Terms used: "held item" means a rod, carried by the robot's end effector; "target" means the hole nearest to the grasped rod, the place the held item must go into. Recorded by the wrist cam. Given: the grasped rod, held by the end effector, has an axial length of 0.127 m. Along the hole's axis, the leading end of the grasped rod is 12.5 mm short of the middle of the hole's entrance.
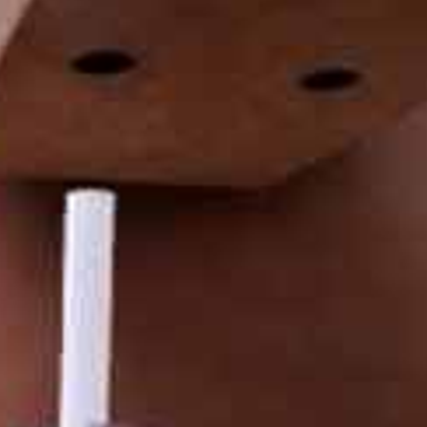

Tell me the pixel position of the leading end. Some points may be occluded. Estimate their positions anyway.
(90, 194)
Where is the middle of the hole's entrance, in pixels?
(103, 64)
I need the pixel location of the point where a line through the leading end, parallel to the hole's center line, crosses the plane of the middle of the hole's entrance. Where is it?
(92, 80)
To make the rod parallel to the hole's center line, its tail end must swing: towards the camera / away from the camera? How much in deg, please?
4.0° towards
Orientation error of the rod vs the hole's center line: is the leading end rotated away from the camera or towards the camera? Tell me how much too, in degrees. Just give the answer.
4.0° towards
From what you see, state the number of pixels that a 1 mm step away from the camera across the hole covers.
3.5
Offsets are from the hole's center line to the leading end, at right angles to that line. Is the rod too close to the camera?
No.
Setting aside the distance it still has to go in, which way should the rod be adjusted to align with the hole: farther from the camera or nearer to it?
Nearer
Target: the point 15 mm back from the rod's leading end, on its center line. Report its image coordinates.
(86, 330)
